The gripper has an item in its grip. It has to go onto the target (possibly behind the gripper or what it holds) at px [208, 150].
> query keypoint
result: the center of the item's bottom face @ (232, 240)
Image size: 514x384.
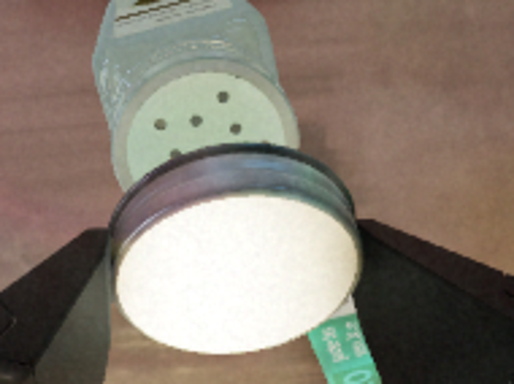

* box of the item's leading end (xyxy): [106, 139, 354, 315]
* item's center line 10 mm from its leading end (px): (238, 283)
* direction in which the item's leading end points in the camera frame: [0.04, -0.63, 0.78]
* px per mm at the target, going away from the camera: 4.5
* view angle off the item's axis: 47°
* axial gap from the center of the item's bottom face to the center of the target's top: 21.6 mm
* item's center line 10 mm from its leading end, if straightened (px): (240, 272)

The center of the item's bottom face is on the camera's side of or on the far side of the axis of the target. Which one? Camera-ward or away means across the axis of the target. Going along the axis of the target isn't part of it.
far side

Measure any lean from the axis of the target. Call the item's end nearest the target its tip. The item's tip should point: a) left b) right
a

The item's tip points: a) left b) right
b

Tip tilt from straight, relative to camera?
14° toward the camera.
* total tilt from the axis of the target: 15°
